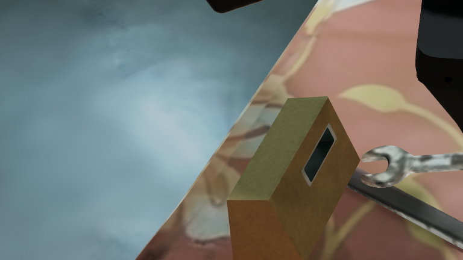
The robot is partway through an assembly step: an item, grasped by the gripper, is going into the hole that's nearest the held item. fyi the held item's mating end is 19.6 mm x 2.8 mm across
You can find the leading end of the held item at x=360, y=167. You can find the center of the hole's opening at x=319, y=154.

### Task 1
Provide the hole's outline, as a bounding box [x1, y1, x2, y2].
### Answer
[303, 126, 334, 182]
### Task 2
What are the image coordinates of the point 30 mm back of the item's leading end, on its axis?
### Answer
x=437, y=163
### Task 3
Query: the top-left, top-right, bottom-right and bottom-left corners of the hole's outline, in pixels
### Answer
x=327, y=126, x=334, y=140, x=311, y=182, x=303, y=169
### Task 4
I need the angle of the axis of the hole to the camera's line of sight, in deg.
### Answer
57°
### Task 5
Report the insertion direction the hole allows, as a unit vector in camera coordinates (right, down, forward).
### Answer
[-0.80, 0.03, 0.60]
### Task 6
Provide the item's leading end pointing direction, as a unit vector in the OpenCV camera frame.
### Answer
[-0.94, 0.07, 0.33]
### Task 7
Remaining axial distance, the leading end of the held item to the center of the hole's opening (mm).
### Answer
13 mm
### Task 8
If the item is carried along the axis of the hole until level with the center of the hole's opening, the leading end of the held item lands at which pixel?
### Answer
x=332, y=168
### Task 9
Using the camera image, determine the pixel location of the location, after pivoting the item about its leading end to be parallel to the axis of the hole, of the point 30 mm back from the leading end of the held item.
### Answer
x=429, y=166
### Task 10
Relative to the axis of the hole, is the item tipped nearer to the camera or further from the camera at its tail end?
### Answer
Further
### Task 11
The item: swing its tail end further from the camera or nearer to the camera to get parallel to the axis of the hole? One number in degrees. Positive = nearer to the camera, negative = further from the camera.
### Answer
17
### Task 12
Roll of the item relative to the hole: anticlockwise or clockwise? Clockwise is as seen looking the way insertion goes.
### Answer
Anticlockwise
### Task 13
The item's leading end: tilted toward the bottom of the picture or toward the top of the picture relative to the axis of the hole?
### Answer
Down
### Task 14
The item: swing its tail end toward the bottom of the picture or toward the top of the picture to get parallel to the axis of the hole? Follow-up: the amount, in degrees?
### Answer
Down, 2°
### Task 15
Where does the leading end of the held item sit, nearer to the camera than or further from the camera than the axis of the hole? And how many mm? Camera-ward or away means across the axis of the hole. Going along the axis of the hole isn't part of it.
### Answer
Further, 9 mm
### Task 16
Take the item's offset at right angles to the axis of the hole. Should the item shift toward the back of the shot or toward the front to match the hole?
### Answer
Toward the front
